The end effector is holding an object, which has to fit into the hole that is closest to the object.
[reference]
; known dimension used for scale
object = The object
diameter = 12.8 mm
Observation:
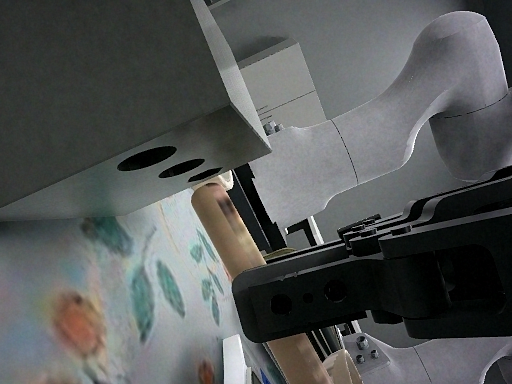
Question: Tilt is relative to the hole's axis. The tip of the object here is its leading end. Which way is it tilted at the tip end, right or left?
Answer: left
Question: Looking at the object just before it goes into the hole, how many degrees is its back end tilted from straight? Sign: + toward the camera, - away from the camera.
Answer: +2°
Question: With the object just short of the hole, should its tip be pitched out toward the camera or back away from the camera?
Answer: Out toward the camera
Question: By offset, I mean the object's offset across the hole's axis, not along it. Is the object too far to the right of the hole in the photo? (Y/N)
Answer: Y
